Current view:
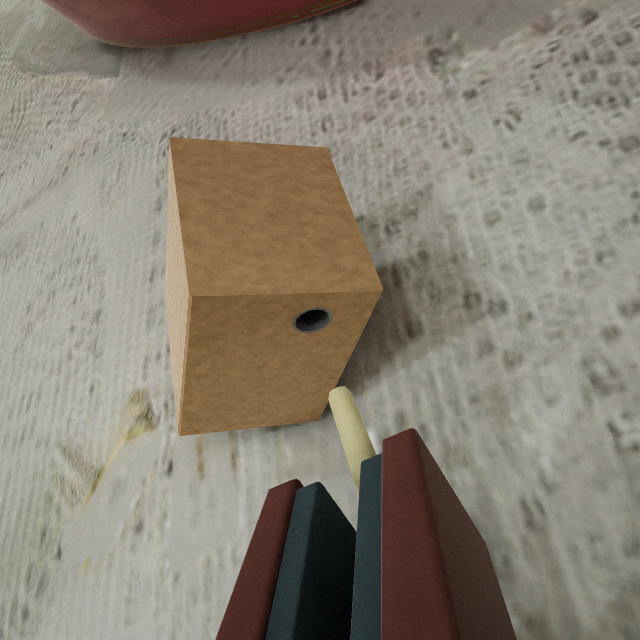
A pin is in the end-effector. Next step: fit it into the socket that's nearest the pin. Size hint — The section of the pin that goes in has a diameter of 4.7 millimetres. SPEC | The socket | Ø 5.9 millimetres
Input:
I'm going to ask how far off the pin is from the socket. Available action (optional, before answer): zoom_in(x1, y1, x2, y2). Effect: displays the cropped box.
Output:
zoom_in(190, 210, 440, 460)
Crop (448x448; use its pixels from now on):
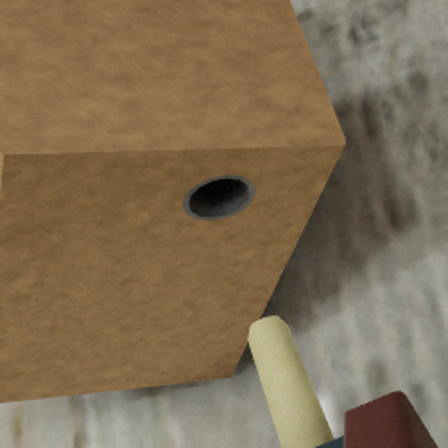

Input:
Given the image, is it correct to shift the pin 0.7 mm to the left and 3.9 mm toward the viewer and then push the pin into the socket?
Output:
No. That move goes the wrong way. Tilt the pin's tail end 4° to the left and 13° toward the viewer, pivoting on its leading end. Shift the pin 0.7 mm to the left and 3.9 mm away from the viewer. Then push it straight in.
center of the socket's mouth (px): (219, 198)
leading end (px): (264, 321)
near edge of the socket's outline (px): (214, 180)
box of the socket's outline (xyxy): [188, 178, 250, 217]
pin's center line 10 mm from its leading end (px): (307, 441)
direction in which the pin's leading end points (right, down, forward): [-0.32, -0.87, 0.37]
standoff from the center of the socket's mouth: 15.6 mm
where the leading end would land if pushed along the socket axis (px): (220, 172)
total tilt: 13°
